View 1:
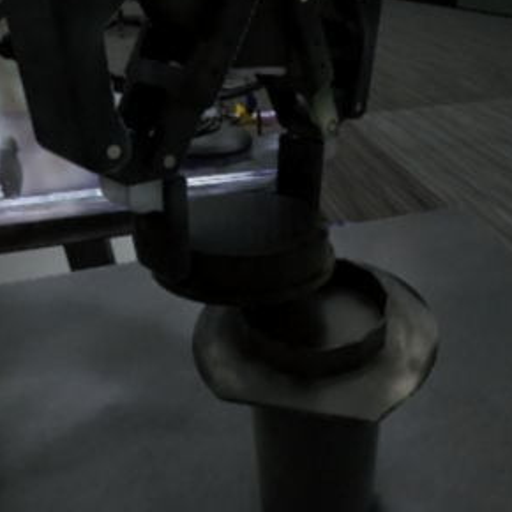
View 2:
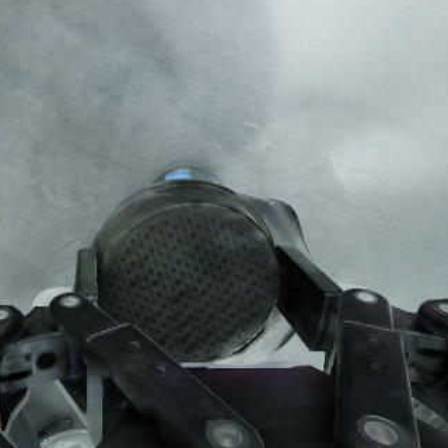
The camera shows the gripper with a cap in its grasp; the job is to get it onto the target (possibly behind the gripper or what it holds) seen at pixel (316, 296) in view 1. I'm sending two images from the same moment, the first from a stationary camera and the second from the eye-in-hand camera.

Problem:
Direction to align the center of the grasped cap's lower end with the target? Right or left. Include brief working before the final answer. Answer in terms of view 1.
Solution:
Leading end at [244, 260], target at [316, 296]
Gap along the axis ≈ 13.7 mm
Pushed straight on, it lands at [247, 286]
Its miss has a component of 68.4 px left
Scale that way ≈ 2.38 px/mm
Offset = 68.4 / 2.38 = 28.7 mm
=> right
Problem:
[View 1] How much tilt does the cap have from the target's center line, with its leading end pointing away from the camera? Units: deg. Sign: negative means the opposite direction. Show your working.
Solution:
Leading end at [244, 260]
10 mm back along its center line: [244, 238]
If it were straight, that would be at [243, 239]
The difference has a component of 1.7 px farther from the camera
At about 1.31 px/mm, that's 1.7 / 1.31 = 1.3 mm
Its back end leans asin(1.3 / 10) = 7° that way, so its leading end points closer to the camera
=> -7
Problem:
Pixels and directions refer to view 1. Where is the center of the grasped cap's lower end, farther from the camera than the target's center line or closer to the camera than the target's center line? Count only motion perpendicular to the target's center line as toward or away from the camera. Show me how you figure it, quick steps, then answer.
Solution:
View 1: leading end at [244, 260], target at [316, 296]
View 2: leading end at [179, 269], target at [202, 309]
Let g be the gap along the axis, d the offset away from view 1's camera, and s the offset to the right in view 1
s ≈ -28.7 mm
In view 1 it looks 15.2 mm out along the axis: 0.78 g + 0.62 d + 0.05 s = 15.2
In view 2 it looks -17.0 mm out along the axis: 0.55 g - 0.43 d + 0.71 s = -17.0
Solving: g = 13.7 mm, d = 9.6 mm
=> farther
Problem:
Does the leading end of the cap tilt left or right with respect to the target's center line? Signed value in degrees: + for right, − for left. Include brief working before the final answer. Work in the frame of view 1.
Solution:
Leading end at [244, 260]
10 mm back along its center line: [244, 238]
If it were straight, that would be at [243, 239]
The difference has a component of 1.8 px right
At about 2.5 px/mm, that's 1.8 / 2.5 = 0.7 mm
Its back end leans asin(0.7 / 10) = 4° that way, so its leading end points left
=> -4
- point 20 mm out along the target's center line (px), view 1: [316, 257]
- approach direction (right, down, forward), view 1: [-0.02, 0.86, 0.52]
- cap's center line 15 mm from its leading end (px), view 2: [186, 286]
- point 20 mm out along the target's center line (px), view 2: [207, 336]
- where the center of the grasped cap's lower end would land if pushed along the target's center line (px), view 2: [177, 254]
